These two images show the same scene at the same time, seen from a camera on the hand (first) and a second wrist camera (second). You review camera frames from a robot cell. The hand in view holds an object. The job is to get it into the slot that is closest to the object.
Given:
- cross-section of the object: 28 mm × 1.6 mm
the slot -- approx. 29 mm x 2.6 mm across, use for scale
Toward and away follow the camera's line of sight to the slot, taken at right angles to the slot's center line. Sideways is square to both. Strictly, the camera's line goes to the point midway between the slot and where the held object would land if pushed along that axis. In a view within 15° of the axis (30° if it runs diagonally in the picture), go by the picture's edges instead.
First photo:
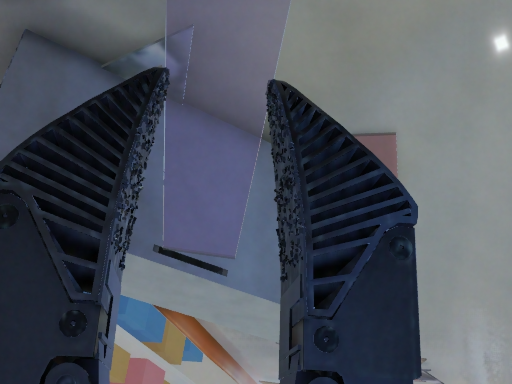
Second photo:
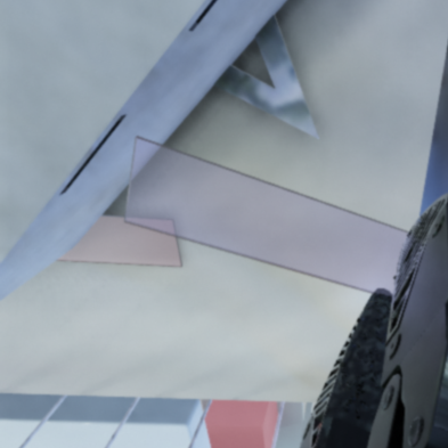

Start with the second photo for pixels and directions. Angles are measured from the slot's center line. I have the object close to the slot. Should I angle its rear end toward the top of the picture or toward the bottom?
Bottom
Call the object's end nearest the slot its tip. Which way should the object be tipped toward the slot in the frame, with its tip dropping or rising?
rising
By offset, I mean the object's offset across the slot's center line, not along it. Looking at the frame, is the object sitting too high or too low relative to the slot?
Too high
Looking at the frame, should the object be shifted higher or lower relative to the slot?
Lower
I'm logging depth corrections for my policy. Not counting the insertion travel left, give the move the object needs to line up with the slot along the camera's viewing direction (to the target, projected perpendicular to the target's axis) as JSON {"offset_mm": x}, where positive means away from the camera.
{"offset_mm": 1.8}
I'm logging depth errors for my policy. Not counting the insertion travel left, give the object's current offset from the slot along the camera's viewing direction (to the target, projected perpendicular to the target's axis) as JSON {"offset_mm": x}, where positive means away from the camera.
{"offset_mm": -1.8}
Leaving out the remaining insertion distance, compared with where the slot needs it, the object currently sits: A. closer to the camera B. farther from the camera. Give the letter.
A
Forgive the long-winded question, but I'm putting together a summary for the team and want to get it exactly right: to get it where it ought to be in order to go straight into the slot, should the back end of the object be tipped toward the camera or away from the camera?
Away
